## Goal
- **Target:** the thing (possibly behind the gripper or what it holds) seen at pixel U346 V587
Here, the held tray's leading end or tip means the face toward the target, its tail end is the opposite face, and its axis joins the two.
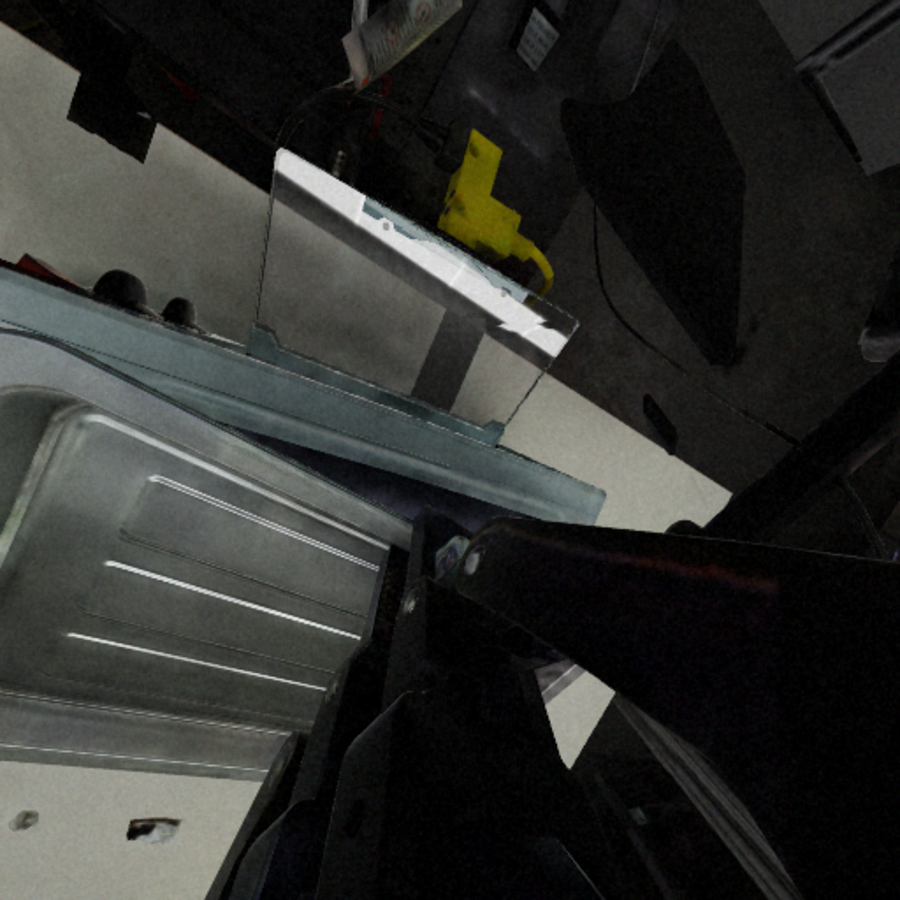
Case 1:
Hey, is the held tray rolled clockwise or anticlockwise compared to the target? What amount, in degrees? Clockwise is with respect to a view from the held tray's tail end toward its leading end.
clockwise, 14°
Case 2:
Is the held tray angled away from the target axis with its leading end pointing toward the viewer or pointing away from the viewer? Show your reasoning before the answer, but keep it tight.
If it were straight, the held tray would be seen about 42° from end-on
It's seen about 55° from end-on
Its tail end leans 55 - 42 = 13° away from the viewer, so its leading end points toward the viewer
=> toward
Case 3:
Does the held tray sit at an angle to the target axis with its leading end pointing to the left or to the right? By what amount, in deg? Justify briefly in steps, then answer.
Leading end at (323,644)
10 mm back along its center line: (319,669)
If it were straight, that would be at (320,665)
The difference has a component of 1.1 px to the left
At about 2.82 px/mm, that's 1.1 / 2.82 = 0.4 mm
Its tail end leans asin(0.4 / 10) = 2° that way, so its leading end points to the right
=> right, 2°
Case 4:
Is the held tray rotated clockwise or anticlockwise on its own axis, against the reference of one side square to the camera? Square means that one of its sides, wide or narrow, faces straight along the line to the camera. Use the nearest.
clockwise
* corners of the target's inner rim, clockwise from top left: (135,392), (555,521), (473,705), (56,679)
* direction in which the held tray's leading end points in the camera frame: [-0.19, -0.42, 0.89]
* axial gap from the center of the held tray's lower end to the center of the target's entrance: 38.8 mm
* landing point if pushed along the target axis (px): (331,586)
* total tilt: 13°
